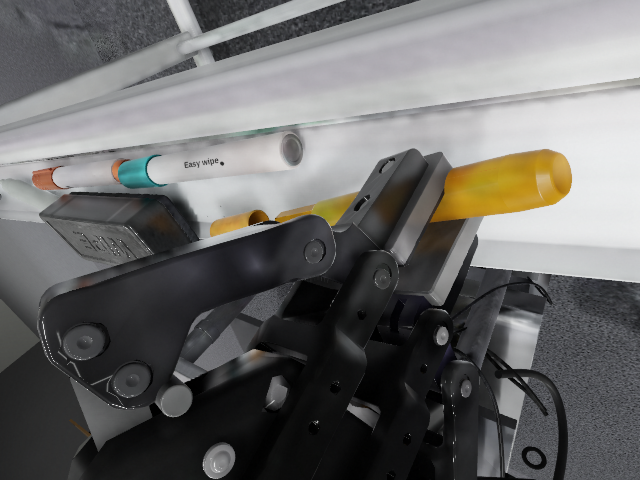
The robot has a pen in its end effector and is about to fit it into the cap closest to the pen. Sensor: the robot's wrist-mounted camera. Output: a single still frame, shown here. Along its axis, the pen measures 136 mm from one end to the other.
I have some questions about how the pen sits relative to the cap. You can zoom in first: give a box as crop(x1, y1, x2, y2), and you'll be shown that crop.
crop(240, 180, 340, 280)
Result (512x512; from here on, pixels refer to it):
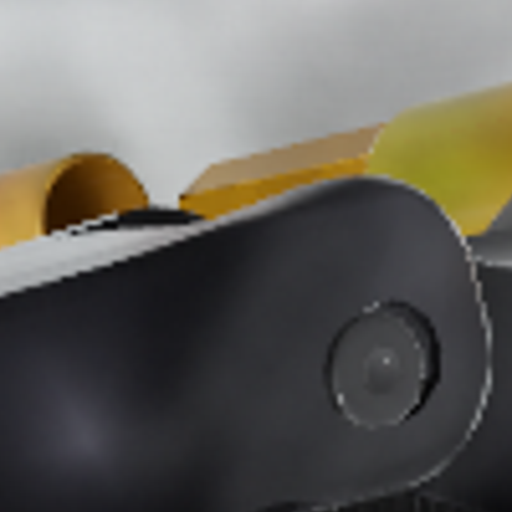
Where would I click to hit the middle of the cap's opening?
[99, 226]
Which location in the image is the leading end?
[233, 228]
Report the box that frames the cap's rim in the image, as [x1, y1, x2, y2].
[44, 158, 151, 294]
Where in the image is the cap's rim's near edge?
[44, 235]
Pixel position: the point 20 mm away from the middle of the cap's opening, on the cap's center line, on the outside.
[224, 203]
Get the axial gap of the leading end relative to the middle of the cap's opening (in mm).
18.3 mm
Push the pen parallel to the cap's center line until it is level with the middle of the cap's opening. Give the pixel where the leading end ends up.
[118, 247]
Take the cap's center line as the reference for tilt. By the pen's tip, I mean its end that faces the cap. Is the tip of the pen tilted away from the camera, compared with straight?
Yes
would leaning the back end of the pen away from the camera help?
yes
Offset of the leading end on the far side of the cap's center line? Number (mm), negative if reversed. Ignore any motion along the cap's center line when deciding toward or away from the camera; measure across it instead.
+2.1
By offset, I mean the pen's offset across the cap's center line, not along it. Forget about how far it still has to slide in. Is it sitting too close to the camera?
No
